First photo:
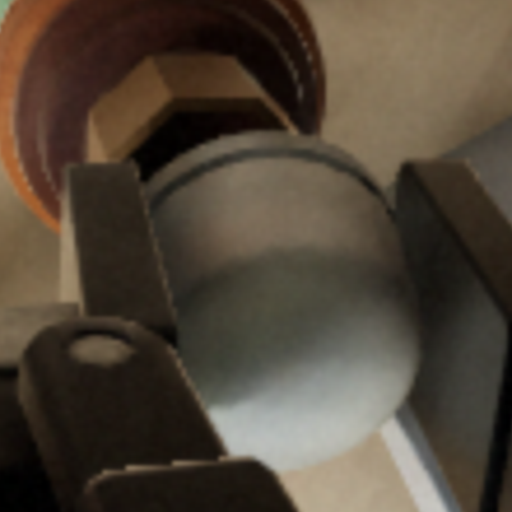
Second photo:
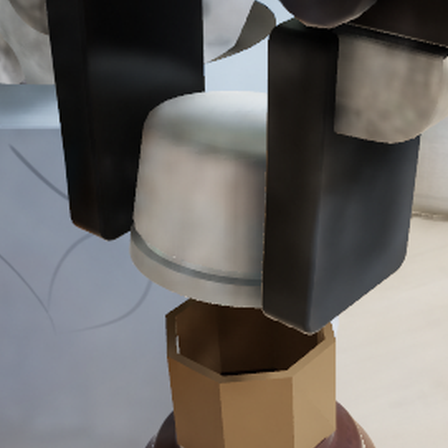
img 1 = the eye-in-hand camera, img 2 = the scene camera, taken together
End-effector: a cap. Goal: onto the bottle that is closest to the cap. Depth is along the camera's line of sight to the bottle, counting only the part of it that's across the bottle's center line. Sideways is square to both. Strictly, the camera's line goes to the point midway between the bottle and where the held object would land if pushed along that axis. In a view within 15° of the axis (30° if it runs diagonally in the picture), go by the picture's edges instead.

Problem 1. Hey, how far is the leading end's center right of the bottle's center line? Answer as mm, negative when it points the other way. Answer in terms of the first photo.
2
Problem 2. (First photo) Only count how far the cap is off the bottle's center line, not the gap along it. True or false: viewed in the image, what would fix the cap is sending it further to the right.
False
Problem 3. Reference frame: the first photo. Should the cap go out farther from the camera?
No
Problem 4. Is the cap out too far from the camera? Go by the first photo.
Yes
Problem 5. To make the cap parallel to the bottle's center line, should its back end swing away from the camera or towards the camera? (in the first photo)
Towards
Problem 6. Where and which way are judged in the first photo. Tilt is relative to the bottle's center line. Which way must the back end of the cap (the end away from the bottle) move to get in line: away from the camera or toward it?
Toward it
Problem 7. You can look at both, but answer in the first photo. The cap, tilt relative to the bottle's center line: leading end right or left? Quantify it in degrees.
7° right
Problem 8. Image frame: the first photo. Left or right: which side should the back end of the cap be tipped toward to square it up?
Right
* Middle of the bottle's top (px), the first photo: (209, 199)
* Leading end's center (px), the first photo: (253, 254)
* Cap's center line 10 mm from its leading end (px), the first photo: (269, 312)
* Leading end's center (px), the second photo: (239, 257)
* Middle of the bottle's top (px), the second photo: (248, 327)
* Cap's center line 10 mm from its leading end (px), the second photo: (246, 188)
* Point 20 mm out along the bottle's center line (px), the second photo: (240, 202)
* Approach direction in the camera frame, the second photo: [0.09, 0.79, 0.61]
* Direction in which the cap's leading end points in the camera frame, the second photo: [-0.07, 0.87, 0.50]
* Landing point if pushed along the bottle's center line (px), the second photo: (242, 310)
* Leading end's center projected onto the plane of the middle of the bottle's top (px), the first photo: (237, 222)
